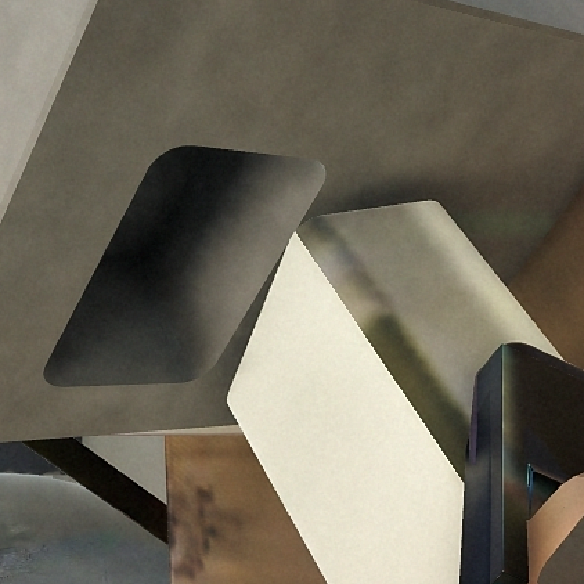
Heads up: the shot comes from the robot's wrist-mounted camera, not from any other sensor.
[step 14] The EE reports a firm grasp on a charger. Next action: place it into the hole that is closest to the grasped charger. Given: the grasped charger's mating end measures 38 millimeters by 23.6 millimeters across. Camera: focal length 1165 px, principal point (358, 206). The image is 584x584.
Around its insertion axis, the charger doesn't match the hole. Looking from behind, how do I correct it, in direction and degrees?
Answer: Clockwise by 12°
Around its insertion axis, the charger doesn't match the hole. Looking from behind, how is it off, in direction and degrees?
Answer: Counter-clockwise by 12°
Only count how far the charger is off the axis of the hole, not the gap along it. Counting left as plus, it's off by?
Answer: -14.1 mm
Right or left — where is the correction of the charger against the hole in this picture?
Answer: Left
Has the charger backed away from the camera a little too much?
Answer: Yes
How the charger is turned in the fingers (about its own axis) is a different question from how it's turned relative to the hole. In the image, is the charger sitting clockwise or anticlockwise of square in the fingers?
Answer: anticlockwise
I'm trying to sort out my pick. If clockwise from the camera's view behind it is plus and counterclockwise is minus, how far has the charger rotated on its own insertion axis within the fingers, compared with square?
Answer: -9°
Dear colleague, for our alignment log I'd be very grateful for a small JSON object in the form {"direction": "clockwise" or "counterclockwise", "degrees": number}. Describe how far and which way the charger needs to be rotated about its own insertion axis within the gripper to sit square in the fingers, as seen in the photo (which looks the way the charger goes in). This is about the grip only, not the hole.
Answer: {"direction": "clockwise", "degrees": 9}
